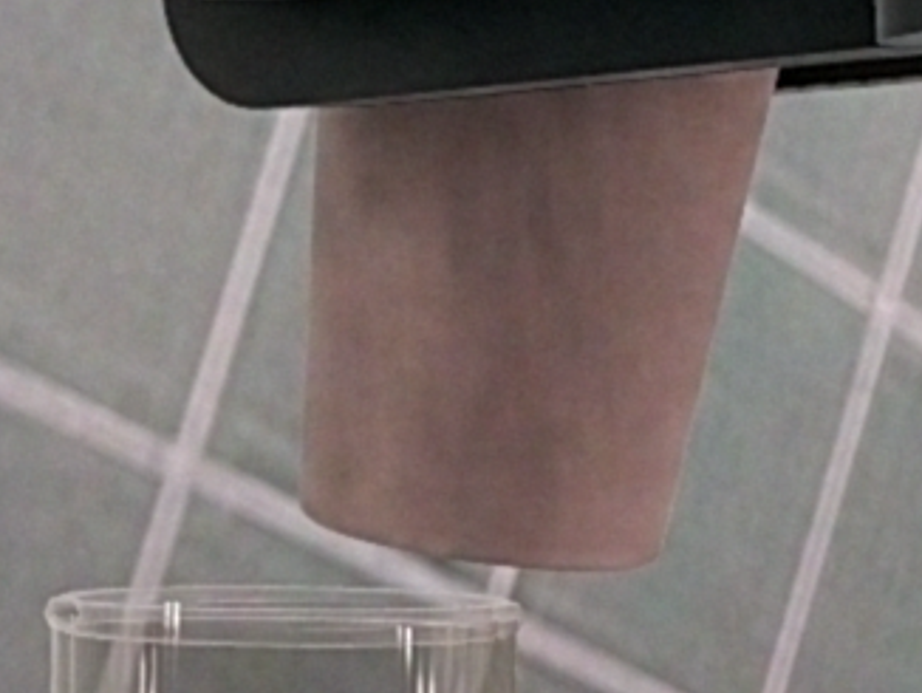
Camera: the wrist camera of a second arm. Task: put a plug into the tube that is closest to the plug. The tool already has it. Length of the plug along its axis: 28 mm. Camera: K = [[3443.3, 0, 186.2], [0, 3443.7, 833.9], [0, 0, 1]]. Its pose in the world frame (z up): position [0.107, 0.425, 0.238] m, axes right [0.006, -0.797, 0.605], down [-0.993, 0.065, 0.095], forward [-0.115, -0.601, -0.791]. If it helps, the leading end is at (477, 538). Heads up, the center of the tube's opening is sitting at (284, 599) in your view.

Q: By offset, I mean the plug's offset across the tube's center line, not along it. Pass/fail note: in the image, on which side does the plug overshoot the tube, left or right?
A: Right
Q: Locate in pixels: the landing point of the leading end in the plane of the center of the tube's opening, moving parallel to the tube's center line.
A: (476, 595)
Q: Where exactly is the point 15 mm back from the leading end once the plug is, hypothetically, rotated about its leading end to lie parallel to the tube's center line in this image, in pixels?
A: (484, 177)
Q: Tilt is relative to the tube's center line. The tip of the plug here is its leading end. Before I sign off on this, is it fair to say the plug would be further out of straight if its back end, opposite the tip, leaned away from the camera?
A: No
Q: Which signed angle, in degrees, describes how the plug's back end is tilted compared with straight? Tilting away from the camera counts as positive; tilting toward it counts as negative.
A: -6.6°
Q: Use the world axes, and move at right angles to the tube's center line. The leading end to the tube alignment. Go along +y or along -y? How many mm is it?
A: +y, 9 mm
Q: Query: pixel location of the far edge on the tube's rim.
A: (289, 589)
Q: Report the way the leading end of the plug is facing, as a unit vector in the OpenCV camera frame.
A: [-0.12, 0.96, 0.24]
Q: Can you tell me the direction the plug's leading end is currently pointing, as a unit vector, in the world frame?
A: [-0.99, 0.02, -0.17]
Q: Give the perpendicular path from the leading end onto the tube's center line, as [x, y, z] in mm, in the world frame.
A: [0.0, 9.5, -1.2]
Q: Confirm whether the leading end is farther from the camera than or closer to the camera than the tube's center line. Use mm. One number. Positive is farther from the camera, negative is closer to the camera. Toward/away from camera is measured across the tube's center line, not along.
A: 5
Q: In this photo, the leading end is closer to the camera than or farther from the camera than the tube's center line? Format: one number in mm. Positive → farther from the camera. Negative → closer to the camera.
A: 5
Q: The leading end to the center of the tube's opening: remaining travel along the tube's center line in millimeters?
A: 2 mm
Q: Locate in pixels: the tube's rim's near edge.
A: (277, 611)
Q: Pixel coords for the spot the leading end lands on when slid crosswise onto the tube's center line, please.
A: (285, 540)
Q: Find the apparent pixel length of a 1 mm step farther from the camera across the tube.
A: 1.4
